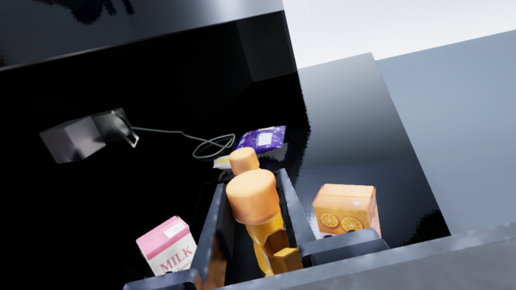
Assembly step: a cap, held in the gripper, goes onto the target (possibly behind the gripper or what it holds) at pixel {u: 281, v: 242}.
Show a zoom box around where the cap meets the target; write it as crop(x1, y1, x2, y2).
crop(210, 160, 340, 290)
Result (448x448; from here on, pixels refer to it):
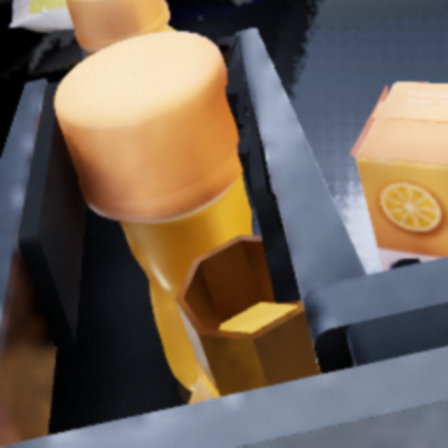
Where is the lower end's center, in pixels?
[165, 164]
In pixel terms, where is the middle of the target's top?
[244, 282]
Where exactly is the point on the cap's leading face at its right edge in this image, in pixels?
[248, 136]
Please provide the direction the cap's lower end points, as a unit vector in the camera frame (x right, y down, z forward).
[0.27, 0.90, 0.35]
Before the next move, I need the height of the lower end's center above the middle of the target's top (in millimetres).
21 mm
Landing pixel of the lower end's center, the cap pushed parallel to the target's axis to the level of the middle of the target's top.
[196, 256]
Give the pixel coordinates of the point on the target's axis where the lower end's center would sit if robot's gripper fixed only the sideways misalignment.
[214, 186]
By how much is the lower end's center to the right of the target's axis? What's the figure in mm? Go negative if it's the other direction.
-7
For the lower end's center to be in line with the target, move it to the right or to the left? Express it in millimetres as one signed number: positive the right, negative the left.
+7
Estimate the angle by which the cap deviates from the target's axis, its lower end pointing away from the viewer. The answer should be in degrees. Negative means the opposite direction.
-1
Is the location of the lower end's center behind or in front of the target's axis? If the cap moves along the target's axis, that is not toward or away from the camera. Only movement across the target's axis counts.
behind
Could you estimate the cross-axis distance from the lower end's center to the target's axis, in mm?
13 mm
